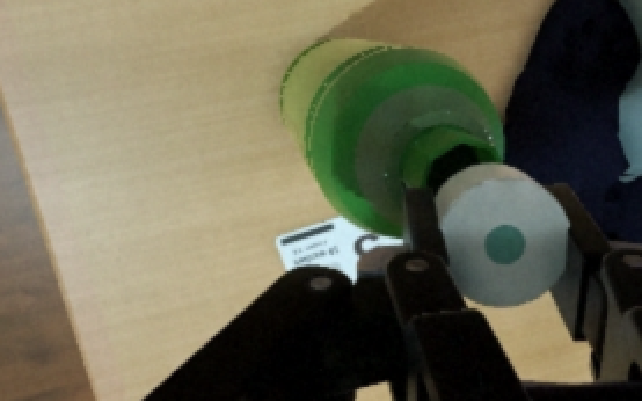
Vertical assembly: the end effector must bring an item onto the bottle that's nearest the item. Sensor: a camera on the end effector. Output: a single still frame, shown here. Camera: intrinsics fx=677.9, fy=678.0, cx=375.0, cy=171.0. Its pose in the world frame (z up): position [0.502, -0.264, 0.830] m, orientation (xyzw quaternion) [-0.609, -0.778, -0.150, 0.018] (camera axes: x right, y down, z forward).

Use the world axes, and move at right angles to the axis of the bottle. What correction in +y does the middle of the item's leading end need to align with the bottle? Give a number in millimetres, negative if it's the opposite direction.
-5.8

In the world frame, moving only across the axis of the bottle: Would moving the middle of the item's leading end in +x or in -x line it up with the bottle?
-x

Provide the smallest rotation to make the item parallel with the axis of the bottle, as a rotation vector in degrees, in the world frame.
[-11, -1, 0]

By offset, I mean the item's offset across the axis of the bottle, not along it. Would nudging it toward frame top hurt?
No

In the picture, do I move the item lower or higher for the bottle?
Move it higher in the picture.

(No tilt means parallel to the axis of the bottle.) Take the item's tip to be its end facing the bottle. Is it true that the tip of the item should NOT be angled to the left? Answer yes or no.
no

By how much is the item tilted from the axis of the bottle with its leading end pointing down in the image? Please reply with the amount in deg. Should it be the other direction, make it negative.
2

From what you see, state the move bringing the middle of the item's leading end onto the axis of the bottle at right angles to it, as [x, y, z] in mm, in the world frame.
[-6.8, -5.8, 0.0]

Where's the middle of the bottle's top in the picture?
(464, 184)

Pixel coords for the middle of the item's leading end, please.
(488, 221)

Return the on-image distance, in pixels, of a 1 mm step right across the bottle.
3.7

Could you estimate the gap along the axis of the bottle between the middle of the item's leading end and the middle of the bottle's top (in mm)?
7.1 mm

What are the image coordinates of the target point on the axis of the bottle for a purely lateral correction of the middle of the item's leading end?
(474, 190)

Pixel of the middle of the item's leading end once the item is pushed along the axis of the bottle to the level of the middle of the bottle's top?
(478, 213)

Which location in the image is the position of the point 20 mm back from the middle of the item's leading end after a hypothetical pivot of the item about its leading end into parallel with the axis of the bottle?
(521, 246)
